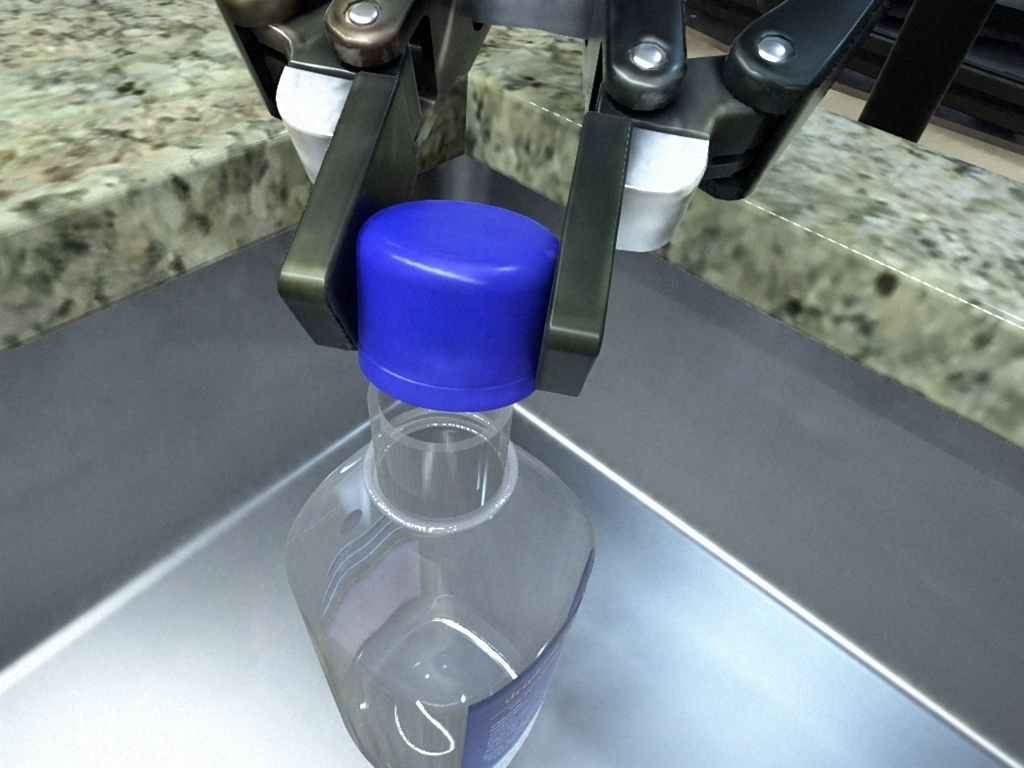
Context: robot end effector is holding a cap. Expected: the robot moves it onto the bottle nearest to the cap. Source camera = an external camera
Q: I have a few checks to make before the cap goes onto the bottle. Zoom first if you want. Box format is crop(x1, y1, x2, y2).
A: crop(240, 220, 590, 570)
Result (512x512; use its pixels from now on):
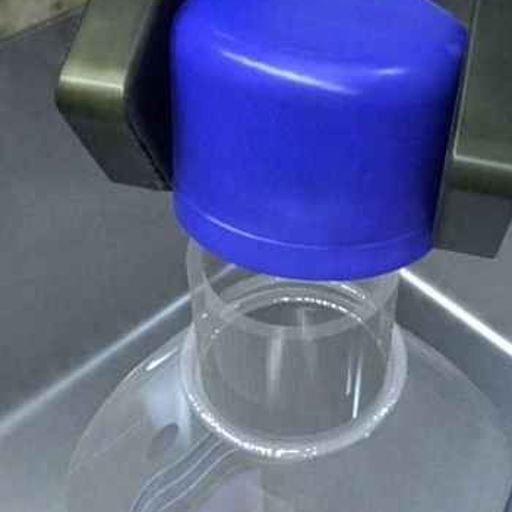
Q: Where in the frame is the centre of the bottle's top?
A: (295, 253)
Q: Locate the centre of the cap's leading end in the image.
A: (311, 204)
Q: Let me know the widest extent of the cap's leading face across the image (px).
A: 272 px
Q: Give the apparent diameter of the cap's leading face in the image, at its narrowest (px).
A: 140 px
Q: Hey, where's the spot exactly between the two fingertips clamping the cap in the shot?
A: (296, 192)
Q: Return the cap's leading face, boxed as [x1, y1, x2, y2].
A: [173, 141, 445, 283]
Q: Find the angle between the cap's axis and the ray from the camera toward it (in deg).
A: 59°
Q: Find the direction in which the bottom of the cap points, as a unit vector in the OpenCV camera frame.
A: [-0.13, 0.84, 0.53]
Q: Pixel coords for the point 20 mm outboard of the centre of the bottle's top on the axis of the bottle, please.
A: (298, 122)
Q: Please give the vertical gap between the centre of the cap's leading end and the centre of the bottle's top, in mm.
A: 8.9 mm
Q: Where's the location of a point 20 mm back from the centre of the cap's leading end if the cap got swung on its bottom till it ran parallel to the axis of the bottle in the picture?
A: (317, 54)
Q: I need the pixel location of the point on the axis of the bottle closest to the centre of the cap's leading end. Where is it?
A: (296, 200)
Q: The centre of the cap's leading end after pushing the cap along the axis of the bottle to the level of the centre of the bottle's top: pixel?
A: (309, 257)
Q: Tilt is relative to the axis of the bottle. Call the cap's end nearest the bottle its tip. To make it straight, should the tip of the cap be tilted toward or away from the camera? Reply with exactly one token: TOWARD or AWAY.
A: AWAY
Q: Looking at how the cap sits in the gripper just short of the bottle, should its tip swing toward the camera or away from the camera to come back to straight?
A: Its tip should swing 14° away from the camera.
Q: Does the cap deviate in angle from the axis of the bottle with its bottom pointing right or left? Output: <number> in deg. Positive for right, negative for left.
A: -3
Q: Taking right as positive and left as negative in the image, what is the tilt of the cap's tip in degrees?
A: -3°
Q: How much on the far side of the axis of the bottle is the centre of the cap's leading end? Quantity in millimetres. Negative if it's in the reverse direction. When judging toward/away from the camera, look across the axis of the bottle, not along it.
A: -0.5
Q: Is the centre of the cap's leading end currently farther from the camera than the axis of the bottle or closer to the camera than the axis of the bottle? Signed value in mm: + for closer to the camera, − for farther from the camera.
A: 0.5
